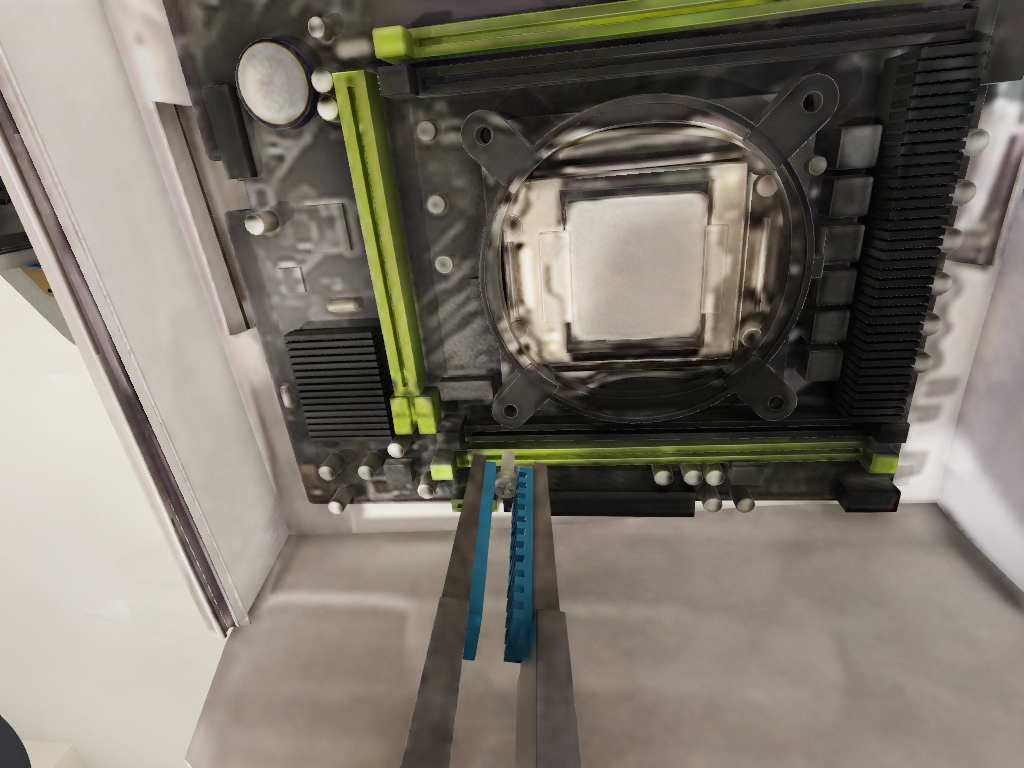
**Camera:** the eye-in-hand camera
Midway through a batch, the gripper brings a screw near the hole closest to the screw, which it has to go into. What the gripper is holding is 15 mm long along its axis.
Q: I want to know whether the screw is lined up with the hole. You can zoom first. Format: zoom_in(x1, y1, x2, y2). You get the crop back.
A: zoom_in(430, 380, 550, 500)
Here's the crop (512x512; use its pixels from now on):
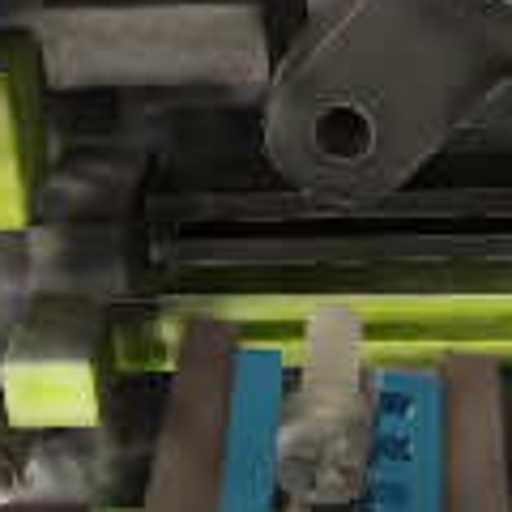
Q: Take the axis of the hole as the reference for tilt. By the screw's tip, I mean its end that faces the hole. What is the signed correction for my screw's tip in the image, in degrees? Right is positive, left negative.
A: 5°
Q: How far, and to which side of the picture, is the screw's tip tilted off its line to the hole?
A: 5° to the left
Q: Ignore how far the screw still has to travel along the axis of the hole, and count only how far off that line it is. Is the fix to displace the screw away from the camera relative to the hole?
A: No
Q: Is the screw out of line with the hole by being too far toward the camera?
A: No
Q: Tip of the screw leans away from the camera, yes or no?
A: No
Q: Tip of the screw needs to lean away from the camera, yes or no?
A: Yes
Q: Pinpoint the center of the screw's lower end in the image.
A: (334, 320)
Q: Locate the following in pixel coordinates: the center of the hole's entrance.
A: (343, 133)
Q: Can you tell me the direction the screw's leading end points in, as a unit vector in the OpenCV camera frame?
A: [0.04, -0.51, 0.86]
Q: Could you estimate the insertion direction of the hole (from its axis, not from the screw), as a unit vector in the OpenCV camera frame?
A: [0.11, -0.41, 0.91]
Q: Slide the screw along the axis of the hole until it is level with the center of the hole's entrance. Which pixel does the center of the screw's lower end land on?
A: (349, 248)
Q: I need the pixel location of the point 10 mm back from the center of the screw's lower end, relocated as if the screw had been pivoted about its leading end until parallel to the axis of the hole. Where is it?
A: (317, 399)
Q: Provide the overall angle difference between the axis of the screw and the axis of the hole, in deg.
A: 7
